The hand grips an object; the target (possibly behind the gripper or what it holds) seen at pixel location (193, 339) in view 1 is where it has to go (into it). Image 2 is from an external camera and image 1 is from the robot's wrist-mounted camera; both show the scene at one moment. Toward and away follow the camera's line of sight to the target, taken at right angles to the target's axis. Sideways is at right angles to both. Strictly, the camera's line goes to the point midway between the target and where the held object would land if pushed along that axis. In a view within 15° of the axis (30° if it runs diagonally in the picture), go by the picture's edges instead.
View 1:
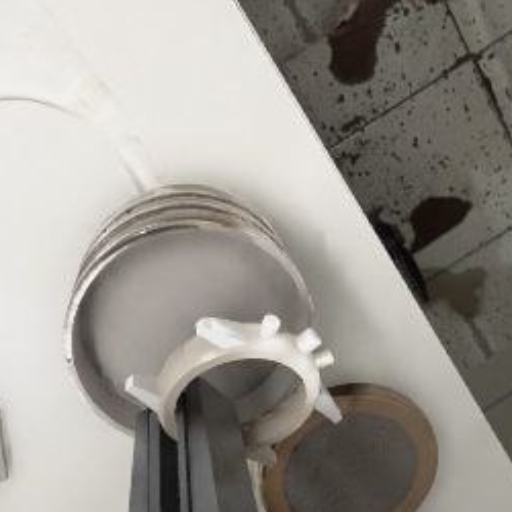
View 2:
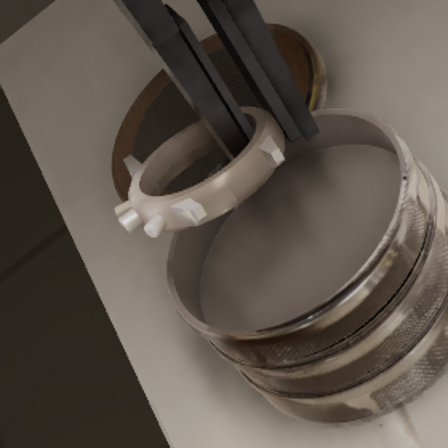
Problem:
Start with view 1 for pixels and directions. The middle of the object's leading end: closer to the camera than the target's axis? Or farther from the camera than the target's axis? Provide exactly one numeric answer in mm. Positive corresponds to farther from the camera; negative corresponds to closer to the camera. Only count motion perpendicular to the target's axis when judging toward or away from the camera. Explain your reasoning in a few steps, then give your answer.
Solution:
View 1: leading end at (236, 377), target at (193, 339)
View 2: leading end at (215, 182), target at (283, 220)
Let g be the gap along the axis, d the offset away from view 1's camera, and s the offset to the right in view 1
s ≈ 10.0 mm
In view 1 it looks 10.3 mm out along the axis: 0.47 g + 0.88 d - 0.05 s = 10.3
In view 2 it looks 17.6 mm out along the axis: 0.77 g + 0.54 d + 0.35 s = 17.6
Solving: g = 15.5 mm, d = 4.0 mm
Answer: +4.0
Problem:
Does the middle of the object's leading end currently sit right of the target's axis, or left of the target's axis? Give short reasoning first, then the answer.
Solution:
Leading end at (236, 377), target at (193, 339)
Gap along the axis ≈ 15.7 mm
Pushed straight in, it lands at (230, 346)
Its miss has a component of 36.6 px right
Scale that way ≈ 3.67 px/mm
Offset = 36.6 / 3.67 = 10.0 mm
Answer: Right
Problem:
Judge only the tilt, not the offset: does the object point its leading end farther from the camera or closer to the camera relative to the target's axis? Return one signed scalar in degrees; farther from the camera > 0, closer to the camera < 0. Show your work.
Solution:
Leading end at (236, 377)
10 mm back along its center line: (242, 409)
If it were straight, that would be at (241, 400)
The difference has a component of 10.9 px farther from the camera
At about 3.64 px/mm, that's 10.9 / 3.64 = 3.0 mm
Its back end leans asin(3.0 / 10) = 17° that way, so its leading end points closer to the camera
Answer: -17
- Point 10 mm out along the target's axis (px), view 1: (194, 358)
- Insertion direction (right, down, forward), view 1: [-0.16, -0.26, 0.95]
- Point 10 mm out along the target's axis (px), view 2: (262, 196)
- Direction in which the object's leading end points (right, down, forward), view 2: [0.50, 0.75, 0.43]
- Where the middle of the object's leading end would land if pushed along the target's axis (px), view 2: (249, 220)
